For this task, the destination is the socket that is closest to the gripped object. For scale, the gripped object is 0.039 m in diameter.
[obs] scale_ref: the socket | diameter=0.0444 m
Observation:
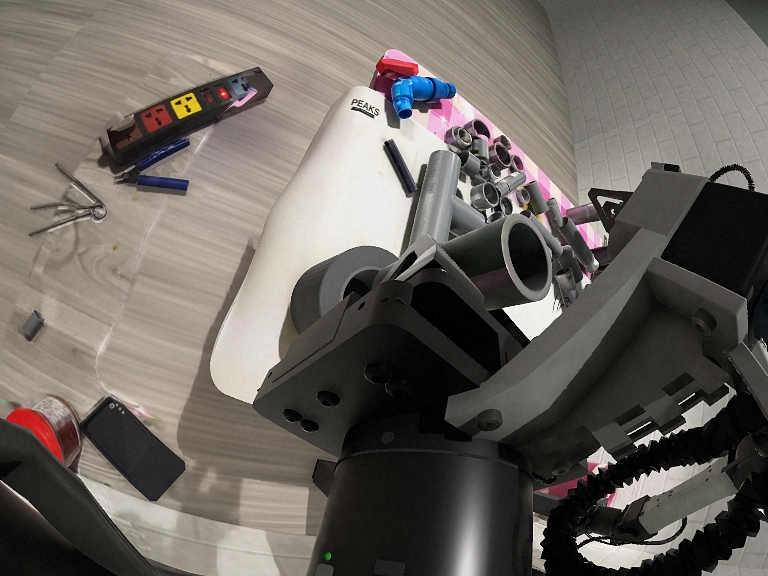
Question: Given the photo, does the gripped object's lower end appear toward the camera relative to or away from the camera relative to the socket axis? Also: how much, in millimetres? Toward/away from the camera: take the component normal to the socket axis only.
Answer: away, 2.8 mm

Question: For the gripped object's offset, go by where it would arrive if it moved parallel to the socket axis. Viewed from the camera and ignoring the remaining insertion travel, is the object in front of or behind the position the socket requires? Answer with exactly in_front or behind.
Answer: behind

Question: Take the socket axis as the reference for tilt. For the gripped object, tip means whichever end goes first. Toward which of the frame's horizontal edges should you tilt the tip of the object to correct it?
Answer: Toward the top edge
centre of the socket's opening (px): (373, 303)
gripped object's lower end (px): (400, 296)
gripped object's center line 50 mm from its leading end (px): (461, 277)
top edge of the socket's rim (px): (369, 268)
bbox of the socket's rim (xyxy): [342, 269, 401, 336]
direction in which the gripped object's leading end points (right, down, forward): [-0.53, 0.19, 0.83]
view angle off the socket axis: 31 degrees
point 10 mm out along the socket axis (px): (382, 301)
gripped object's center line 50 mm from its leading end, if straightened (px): (462, 286)
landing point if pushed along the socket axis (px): (377, 299)
